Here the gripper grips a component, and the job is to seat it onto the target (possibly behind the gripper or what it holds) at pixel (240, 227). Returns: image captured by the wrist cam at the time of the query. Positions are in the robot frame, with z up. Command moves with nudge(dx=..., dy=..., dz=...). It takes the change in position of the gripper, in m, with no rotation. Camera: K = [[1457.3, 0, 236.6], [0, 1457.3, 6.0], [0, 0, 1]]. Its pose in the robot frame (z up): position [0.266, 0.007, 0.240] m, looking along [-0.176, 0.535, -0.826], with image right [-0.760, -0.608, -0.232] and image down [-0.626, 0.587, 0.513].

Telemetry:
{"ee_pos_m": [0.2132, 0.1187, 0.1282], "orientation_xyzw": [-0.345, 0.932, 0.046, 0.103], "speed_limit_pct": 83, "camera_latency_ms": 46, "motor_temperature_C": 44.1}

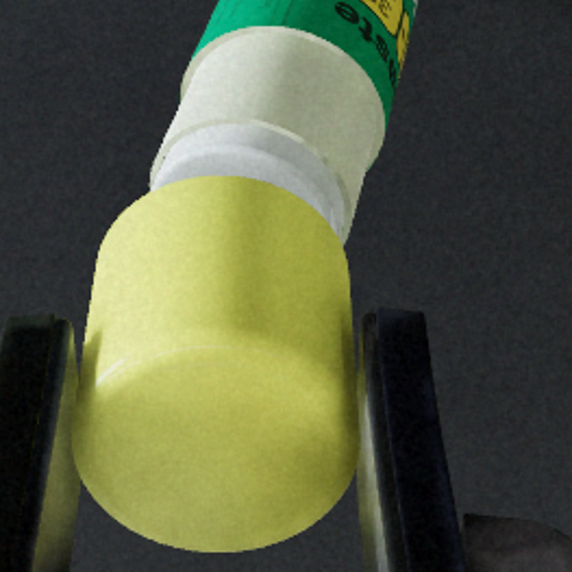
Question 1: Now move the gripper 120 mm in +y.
nudge(dx=0.0000, dy=0.1200, dz=0.0000)

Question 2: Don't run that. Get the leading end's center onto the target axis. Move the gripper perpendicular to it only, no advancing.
nudge(dx=0.0001, dy=0.0000, dz=0.0000)
